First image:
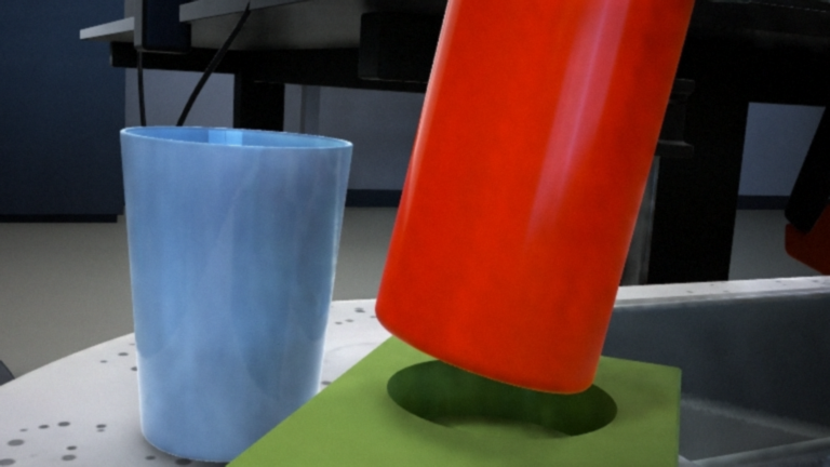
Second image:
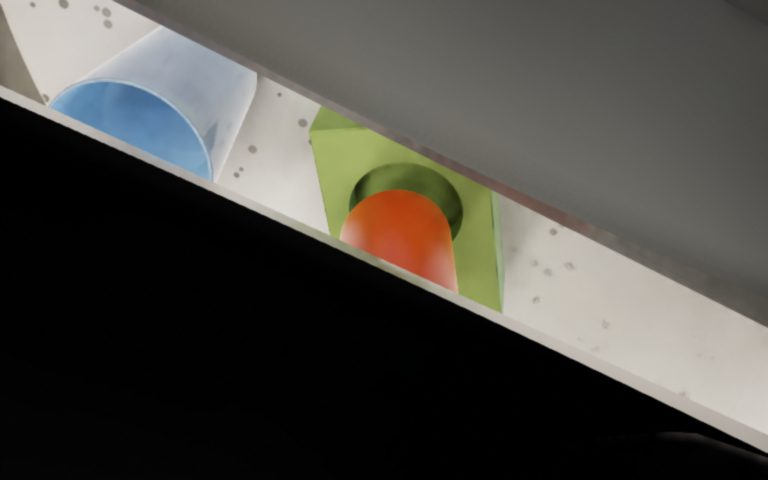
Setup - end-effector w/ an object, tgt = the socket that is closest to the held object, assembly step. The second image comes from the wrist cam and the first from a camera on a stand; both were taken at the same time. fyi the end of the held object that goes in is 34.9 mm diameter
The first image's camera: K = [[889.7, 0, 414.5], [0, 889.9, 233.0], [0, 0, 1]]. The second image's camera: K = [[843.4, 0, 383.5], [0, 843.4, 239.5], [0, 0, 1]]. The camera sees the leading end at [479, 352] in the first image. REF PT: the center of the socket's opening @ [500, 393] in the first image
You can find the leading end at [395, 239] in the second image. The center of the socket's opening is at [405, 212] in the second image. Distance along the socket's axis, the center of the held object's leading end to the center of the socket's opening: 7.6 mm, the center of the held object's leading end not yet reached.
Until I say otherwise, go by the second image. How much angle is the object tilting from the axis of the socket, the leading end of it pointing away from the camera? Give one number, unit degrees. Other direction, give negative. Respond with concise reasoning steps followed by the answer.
Leading end at [395, 239]
10 mm back along its center line: [397, 253]
If it were straight, that would be at [391, 257]
The difference has a component of 5.5 px toward the camera
At about 2.74 px/mm, that's 5.5 / 2.74 = 2.0 mm
Its back end leans asin(2.0 / 10) = 12° that way, so its leading end points away from the camera
So: 12
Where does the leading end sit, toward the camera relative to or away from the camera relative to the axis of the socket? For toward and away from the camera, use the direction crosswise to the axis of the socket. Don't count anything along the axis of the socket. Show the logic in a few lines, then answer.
The second image: leading end at [395, 239], socket at [405, 212]
The first image: leading end at [479, 352], socket at [500, 393]
Let g be the gap along the axis, d the offset away from the second image's camera, and s the offset to the right in the second image
s ≈ -1.1 mm
In the second image it looks 8.9 mm out along the axis: 0.53 g + 0.85 d = 8.9
In the first image it looks 5.7 mm out along the axis: 0.94 g - 0.29 d - 0.16 s = 5.7
Solving: g = 7.6 mm, d = 5.7 mm
So: away
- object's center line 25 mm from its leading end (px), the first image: [532, 194]
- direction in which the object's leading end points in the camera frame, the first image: [-0.30, 0.95, 0.08]
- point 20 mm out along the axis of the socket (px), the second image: [397, 247]
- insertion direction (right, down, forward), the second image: [0.14, -0.55, 0.83]
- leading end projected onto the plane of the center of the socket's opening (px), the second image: [398, 226]
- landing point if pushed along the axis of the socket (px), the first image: [475, 400]
